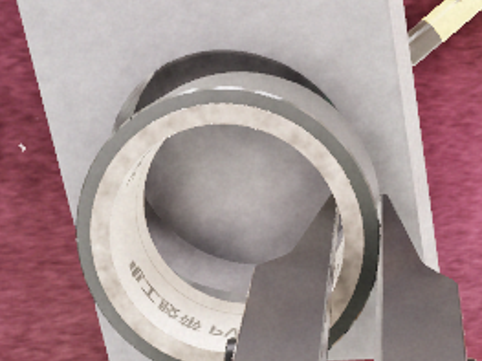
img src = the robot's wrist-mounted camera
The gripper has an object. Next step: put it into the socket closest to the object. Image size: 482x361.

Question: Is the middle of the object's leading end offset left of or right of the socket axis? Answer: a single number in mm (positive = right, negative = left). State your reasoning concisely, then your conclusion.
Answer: Leading end at (244, 205), socket at (232, 176)
Gap along the axis ≈ 8.3 mm
Pushed straight in, it lands at (253, 189)
Its miss has a component of 21.6 px right
Scale that way ≈ 4.39 px/mm
Offset = 21.6 / 4.39 = 4.9 mm
Answer: 4.9

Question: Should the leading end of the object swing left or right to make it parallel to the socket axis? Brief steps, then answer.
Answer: Leading end at (244, 205)
20 mm back along its center line: (227, 236)
If it were straight, that would be at (218, 250)
The difference has a component of 9.0 px right
At about 5.19 px/mm, that's 9.0 / 5.19 = 1.7 mm
Its back end leans asin(1.7 / 20) = 5° that way, so its leading end points left
Answer: Right

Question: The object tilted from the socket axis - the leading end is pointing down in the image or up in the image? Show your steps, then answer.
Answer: Leading end at (244, 205)
20 mm back along its center line: (227, 236)
If it were straight, that would be at (218, 250)
The difference has a component of 13.7 px up in the image
At about 4.83 px/mm, that's 13.7 / 4.83 = 2.8 mm
Its back end leans asin(2.8 / 20) = 8° that way, so its leading end points down in the image
Answer: Down

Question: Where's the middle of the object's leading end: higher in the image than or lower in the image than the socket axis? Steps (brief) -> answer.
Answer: Leading end at (244, 205), socket at (232, 176)
Gap along the axis ≈ 8.3 mm
Pushed straight in, it lands at (253, 189)
Its miss has a component of 11.6 px down in the image
Scale that way ≈ 4.17 px/mm
Offset = 11.6 / 4.17 = 2.8 mm
Answer: Lower

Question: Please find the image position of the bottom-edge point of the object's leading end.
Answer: (245, 333)

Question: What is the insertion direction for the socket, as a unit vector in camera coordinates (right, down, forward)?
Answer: [0.16, -0.27, 0.95]

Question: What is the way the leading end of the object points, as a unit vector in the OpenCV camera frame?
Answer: [0.07, -0.13, 0.99]

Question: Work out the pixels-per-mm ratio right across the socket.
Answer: 4.4

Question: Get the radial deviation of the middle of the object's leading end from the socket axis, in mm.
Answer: 5.6
